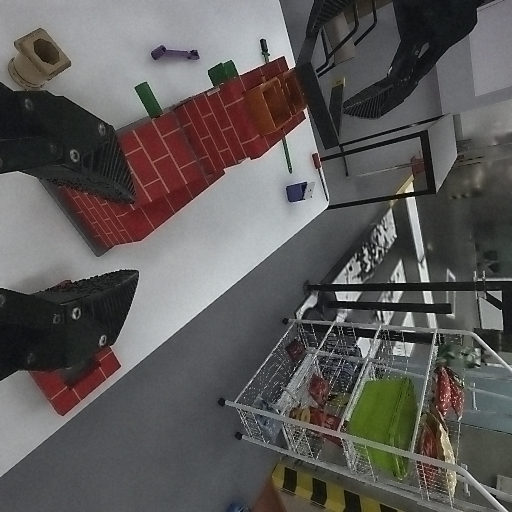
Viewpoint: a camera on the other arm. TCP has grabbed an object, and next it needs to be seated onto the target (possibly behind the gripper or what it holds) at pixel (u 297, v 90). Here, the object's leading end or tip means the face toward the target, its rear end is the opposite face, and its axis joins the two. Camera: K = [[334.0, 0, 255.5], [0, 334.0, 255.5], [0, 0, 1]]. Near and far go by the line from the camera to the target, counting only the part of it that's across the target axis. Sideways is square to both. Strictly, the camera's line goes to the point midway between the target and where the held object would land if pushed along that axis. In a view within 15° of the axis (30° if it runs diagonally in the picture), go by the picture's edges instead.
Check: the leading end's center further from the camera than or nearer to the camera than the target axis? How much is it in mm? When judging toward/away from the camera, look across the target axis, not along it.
Unclear from this view: probably between 3.0 mm nearer and 7.0 mm further. A closer look or another angle would help.
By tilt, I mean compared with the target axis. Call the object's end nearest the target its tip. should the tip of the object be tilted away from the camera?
yes
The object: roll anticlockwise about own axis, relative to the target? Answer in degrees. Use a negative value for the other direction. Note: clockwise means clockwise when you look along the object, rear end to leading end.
13.5
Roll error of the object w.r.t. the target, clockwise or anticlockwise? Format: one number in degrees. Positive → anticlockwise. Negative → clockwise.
13.5
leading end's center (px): (318, 78)
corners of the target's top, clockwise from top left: (281, 73), (298, 64), (311, 104), (296, 115)
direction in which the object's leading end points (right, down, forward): [-0.87, 0.17, 0.47]
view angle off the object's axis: 79.3°
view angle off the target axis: 64.5°
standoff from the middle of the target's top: 25.7 mm
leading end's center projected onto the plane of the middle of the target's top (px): (296, 87)
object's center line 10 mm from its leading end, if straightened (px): (327, 74)
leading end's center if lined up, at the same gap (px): (319, 80)
